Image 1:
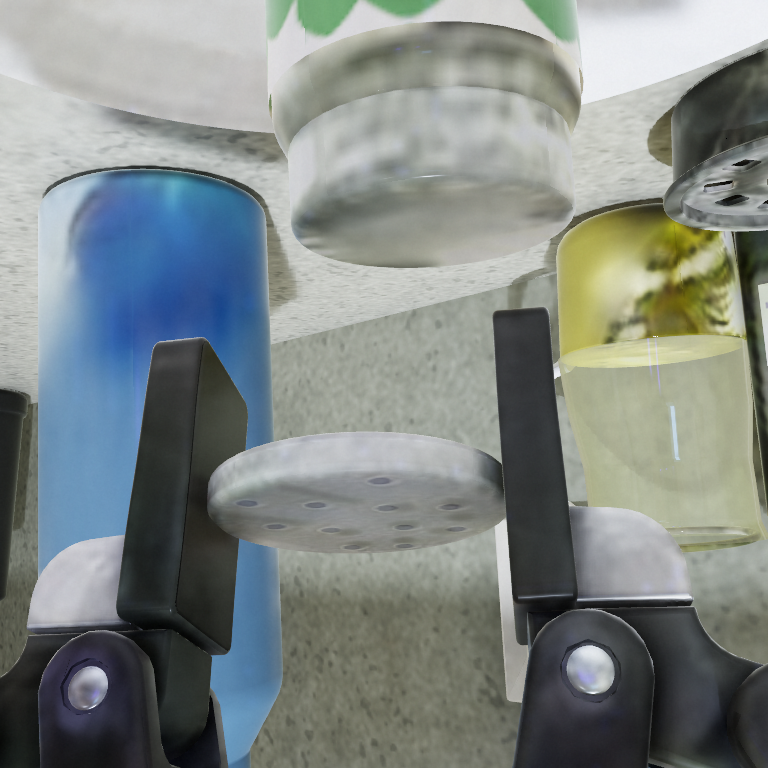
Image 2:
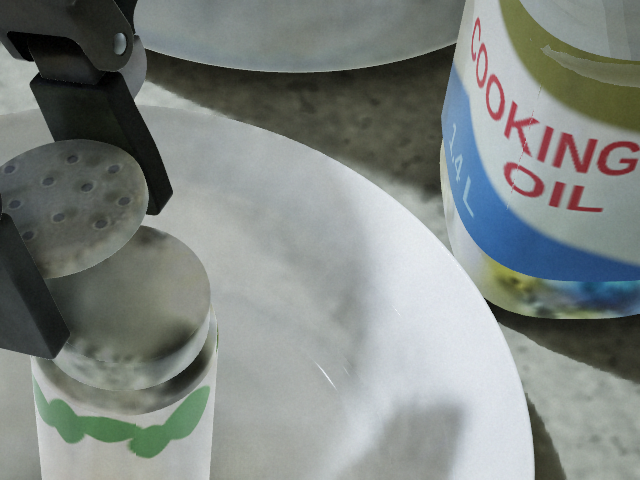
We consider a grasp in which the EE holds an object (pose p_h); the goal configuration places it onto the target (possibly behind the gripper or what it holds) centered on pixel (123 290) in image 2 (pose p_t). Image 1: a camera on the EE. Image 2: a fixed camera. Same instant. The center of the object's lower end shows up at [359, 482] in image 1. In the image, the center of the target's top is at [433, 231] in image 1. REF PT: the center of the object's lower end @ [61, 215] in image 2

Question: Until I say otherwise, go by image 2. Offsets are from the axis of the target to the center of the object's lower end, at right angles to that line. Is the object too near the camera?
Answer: Yes
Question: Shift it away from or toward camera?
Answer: Away
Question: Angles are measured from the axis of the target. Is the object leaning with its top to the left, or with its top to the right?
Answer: Top to the left
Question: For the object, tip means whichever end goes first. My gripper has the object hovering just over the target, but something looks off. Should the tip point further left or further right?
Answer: Further left.
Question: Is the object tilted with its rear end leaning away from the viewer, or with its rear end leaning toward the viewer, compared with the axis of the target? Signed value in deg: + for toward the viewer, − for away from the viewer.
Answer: -10
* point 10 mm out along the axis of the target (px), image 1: [437, 298]
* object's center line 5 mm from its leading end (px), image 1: [360, 519]
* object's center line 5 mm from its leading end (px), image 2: [54, 198]
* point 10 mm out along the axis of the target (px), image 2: [123, 265]
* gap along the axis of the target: 36 mm
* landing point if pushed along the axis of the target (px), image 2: [67, 309]
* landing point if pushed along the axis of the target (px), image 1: [346, 220]
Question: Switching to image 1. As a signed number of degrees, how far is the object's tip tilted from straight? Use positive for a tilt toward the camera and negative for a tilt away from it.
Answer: -16°
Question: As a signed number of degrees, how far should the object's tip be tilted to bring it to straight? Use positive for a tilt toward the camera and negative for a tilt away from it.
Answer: +16°
